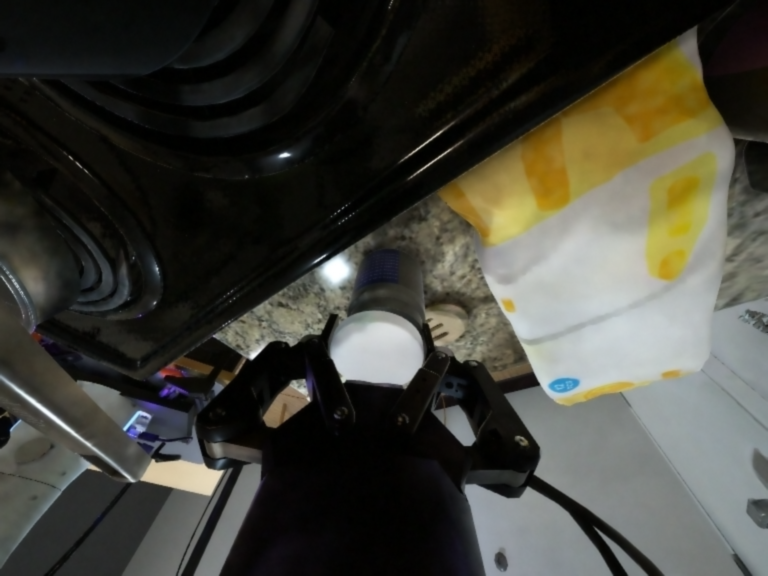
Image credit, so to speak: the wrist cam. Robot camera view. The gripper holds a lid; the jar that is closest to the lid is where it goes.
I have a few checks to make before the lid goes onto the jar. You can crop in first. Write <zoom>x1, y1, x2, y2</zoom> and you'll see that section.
<zoom>280, 260, 430, 410</zoom>
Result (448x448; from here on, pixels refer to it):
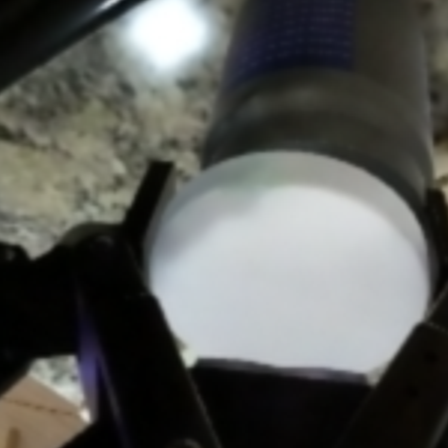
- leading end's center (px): (291, 260)
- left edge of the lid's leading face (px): (155, 244)
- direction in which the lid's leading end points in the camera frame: [0.06, -0.51, 0.86]
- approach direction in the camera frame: [0.08, -0.61, 0.79]
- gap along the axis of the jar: 11 mm
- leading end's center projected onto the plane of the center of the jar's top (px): (295, 224)

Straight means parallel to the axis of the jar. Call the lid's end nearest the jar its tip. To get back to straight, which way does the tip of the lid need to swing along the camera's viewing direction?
Toward the camera

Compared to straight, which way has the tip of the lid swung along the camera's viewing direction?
Away from the camera

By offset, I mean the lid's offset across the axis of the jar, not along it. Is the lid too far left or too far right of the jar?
left
